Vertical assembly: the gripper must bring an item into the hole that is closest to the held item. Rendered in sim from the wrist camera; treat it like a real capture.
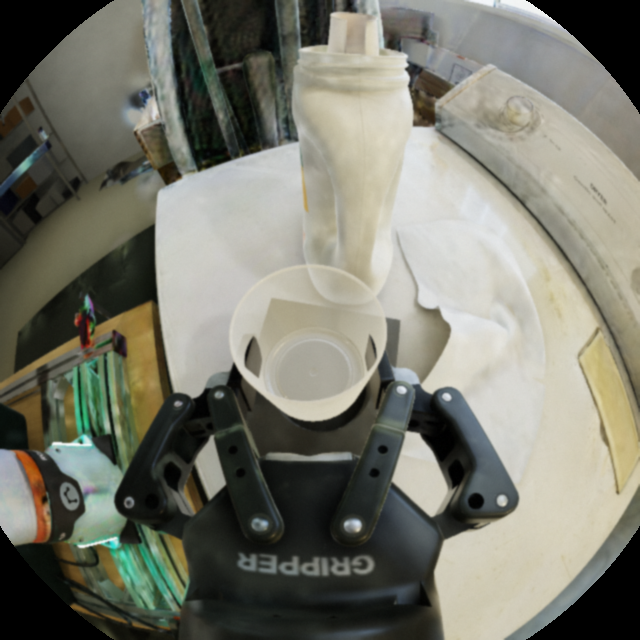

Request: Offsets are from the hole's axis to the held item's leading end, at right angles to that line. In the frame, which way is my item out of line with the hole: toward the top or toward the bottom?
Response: top
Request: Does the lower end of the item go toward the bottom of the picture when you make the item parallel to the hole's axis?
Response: No
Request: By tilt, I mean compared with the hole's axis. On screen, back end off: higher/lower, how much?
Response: Higher, 6°
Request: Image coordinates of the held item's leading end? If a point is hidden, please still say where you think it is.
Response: (313, 373)
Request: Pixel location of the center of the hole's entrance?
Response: (321, 379)
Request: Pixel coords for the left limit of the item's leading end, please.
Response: (267, 372)
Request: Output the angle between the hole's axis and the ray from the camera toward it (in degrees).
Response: 11
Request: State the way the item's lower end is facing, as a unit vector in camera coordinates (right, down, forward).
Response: [0.03, 0.51, 0.86]
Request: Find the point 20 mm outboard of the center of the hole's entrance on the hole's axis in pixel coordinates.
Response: (320, 372)
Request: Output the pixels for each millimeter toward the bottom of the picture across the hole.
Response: 1.6
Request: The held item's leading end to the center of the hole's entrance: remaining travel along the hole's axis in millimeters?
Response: Can't tell exactly when looking along the axis: probably 1 to 18 mm. A look from the side would settle it.
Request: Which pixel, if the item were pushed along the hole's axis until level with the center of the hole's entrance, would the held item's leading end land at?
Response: (314, 375)
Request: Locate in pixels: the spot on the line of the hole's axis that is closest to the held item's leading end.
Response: (320, 377)
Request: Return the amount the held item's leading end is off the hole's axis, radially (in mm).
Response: 5.2
